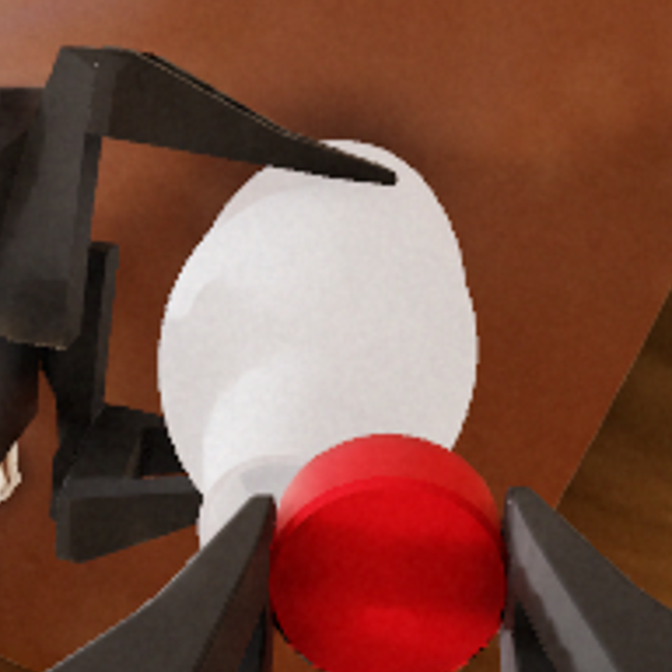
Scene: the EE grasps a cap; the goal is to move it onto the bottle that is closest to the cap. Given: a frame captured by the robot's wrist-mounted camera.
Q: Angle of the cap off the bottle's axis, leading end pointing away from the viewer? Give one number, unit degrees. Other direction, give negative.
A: 1.2
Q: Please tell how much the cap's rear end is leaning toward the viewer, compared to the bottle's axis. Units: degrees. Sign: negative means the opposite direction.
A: 1.2
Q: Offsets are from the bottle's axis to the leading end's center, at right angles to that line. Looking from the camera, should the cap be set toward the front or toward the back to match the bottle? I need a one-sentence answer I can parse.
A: It should be set toward the back.
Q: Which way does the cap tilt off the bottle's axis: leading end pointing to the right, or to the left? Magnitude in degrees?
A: right, 0.1°
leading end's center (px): [386, 537]
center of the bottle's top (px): [284, 534]
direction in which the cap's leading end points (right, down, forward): [-0.01, -0.18, 0.98]
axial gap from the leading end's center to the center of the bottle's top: 2.7 mm
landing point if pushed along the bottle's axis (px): [386, 528]
